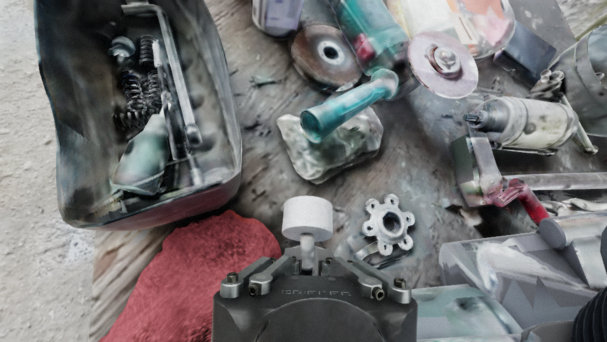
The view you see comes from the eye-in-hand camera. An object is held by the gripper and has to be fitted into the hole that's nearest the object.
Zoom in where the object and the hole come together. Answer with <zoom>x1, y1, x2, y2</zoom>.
<zoom>260, 180, 360, 280</zoom>
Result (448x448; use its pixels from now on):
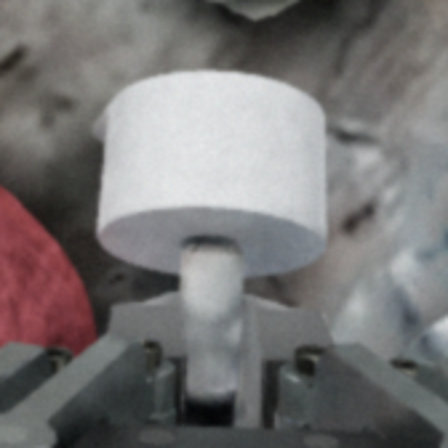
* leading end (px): (213, 245)
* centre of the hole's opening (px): (211, 245)
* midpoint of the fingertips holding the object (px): (208, 305)
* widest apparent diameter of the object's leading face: 62 px
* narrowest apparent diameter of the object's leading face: 1 px
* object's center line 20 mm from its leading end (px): (209, 348)
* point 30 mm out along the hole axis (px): (204, 396)
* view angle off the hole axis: 72 deg
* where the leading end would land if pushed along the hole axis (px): (213, 238)
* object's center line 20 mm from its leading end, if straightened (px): (209, 346)
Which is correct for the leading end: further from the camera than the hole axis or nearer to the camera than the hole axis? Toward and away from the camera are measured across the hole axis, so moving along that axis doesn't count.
nearer
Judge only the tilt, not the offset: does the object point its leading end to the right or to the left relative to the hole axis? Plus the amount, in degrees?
0 deg
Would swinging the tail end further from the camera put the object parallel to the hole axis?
no
